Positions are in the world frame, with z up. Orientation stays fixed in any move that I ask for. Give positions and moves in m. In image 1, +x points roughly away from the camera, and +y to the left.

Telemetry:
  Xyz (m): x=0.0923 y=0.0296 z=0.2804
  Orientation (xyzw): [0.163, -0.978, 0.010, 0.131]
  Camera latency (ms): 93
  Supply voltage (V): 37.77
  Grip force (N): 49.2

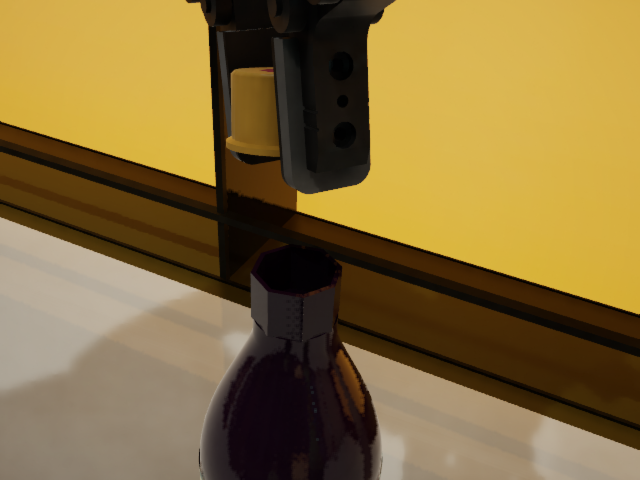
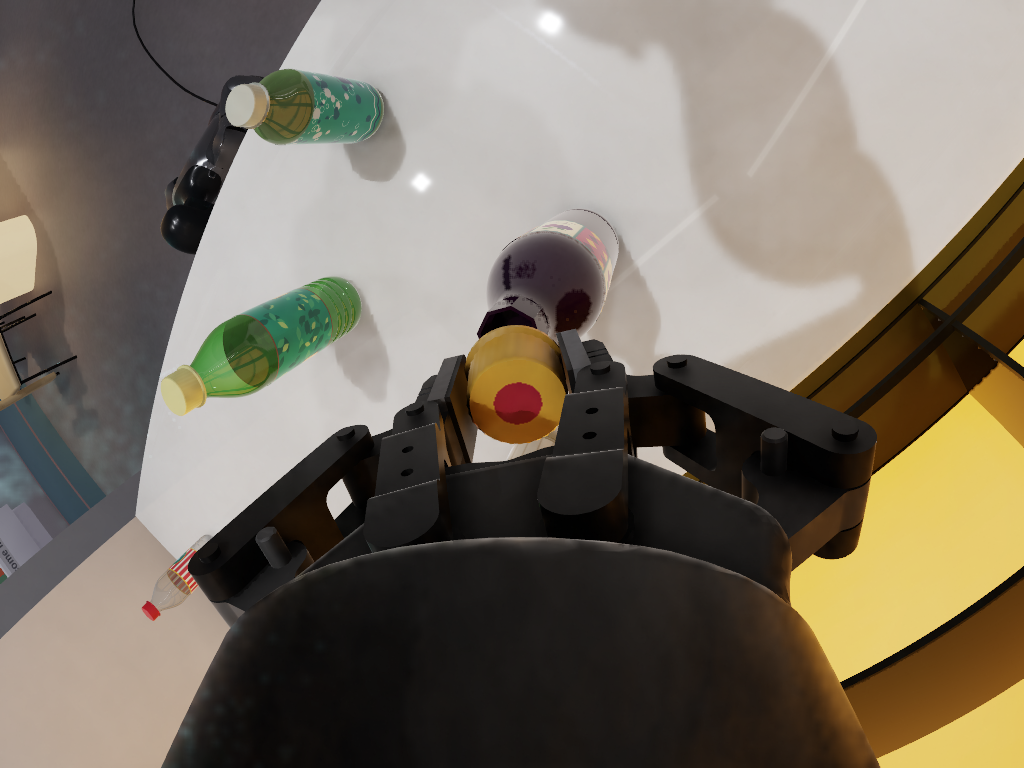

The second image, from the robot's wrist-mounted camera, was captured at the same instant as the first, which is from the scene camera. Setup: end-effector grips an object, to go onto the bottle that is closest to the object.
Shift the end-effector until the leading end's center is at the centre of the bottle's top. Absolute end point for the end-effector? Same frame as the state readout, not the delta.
x=0.0809 y=0.0276 z=0.2471

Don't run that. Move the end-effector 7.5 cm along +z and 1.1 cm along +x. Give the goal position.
x=0.1033 y=0.0296 z=0.3554

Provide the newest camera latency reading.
93 ms
